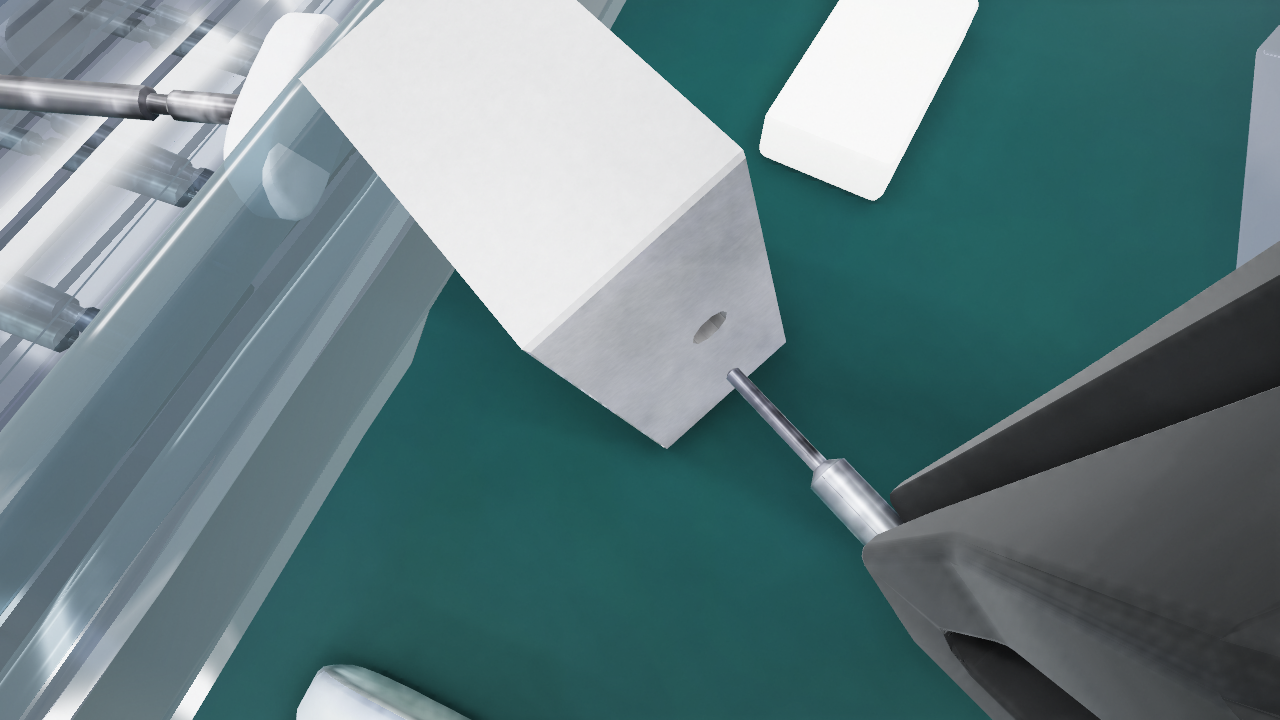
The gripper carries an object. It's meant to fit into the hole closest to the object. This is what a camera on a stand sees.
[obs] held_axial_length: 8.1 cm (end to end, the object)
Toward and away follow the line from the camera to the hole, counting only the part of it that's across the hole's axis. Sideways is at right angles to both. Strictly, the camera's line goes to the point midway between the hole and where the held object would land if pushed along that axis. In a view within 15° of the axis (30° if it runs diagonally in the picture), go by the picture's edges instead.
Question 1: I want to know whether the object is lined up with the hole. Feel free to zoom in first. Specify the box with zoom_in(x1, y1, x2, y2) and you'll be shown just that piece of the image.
zoom_in(590, 210, 920, 540)
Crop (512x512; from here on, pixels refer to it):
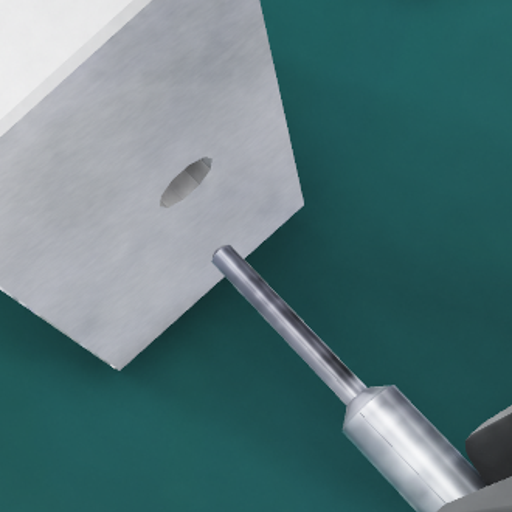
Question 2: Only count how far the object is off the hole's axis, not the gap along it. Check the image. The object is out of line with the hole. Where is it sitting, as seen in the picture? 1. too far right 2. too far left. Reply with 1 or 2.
2
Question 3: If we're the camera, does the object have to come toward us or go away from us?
toward us
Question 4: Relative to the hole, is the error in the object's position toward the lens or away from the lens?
Away from the lens
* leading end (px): [217, 250]
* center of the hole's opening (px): [186, 182]
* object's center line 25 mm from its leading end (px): [418, 461]
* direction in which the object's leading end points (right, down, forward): [-0.62, -0.69, 0.36]
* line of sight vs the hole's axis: 71.4°
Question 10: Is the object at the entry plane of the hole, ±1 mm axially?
no
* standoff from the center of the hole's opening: 0.006 m
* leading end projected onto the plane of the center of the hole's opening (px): [171, 201]
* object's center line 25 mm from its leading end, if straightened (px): [418, 462]
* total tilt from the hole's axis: 0.6°
